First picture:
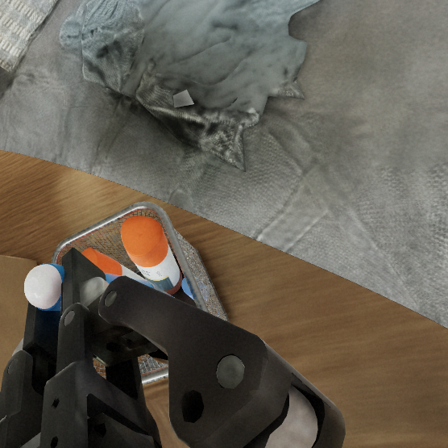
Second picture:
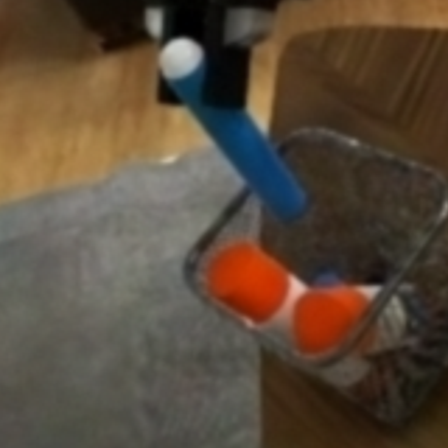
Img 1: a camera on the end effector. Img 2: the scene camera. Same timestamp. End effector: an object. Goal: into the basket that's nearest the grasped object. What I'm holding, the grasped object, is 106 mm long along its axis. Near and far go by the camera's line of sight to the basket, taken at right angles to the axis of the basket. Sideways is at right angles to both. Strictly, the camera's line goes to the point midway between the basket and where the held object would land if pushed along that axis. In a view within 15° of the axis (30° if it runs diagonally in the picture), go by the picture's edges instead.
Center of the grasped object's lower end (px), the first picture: [142, 294]
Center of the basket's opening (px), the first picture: [119, 293]
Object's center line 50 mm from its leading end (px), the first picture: [102, 291]
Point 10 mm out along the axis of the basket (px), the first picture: [112, 292]
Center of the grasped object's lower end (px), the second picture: [288, 206]
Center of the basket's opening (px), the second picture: [308, 233]
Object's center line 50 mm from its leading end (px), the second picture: [238, 137]
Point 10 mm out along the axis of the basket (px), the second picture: [299, 221]
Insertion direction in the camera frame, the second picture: [0.47, 0.62, 0.64]
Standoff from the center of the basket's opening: 2.7 mm
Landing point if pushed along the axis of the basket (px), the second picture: [291, 209]
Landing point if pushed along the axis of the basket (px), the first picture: [144, 294]
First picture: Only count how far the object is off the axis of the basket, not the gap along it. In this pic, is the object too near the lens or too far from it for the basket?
Too near
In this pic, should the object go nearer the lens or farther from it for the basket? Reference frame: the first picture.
Farther
